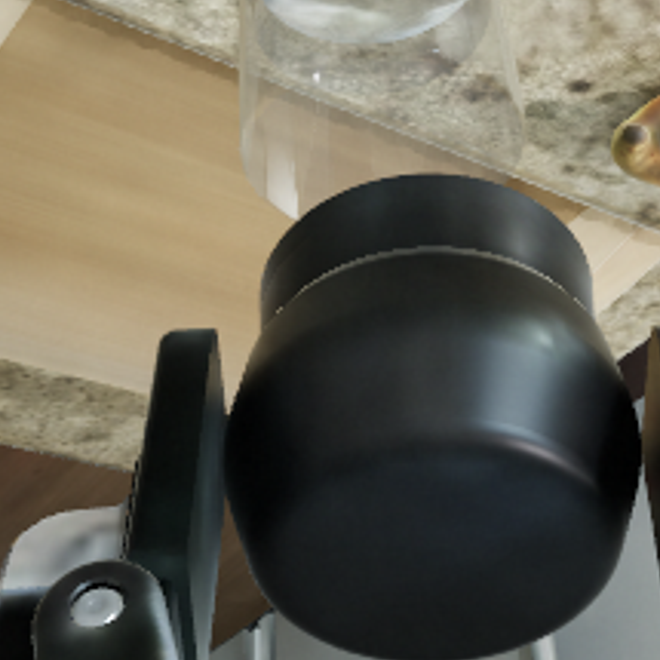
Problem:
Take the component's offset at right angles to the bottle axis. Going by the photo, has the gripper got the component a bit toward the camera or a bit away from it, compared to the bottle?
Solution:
A bit away from the camera, 4.5 mm.

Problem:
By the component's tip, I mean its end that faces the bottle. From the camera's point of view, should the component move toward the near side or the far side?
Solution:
Toward the near side.

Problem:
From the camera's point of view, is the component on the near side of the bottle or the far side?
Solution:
The far side.

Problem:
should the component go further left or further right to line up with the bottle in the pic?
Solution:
further left

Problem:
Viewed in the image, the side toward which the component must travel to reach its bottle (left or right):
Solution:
Left

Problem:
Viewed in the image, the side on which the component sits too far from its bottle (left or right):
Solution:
Right

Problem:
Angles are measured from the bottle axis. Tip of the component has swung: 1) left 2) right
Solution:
2

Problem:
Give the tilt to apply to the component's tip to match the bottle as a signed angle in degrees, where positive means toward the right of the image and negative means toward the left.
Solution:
-3°

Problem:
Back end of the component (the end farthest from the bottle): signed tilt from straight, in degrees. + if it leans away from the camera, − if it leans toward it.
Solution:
-13°

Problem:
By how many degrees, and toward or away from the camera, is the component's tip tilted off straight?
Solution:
13 degrees, away from the camera.
